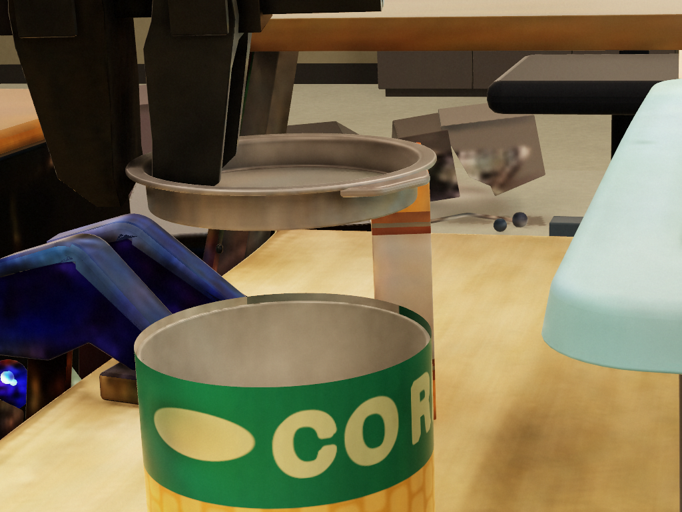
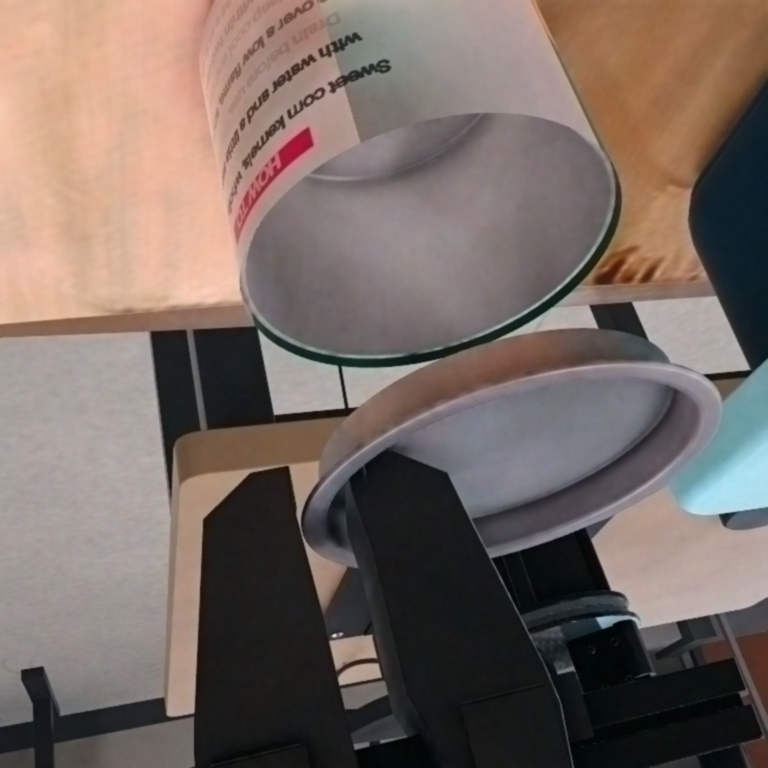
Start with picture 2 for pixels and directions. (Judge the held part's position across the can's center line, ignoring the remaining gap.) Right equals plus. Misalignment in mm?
0.7 mm
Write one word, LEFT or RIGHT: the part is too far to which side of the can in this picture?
RIGHT
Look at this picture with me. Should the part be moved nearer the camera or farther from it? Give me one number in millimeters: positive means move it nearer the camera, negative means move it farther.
+4.9 mm
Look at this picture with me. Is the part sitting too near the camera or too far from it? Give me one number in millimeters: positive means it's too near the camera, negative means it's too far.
-4.9 mm
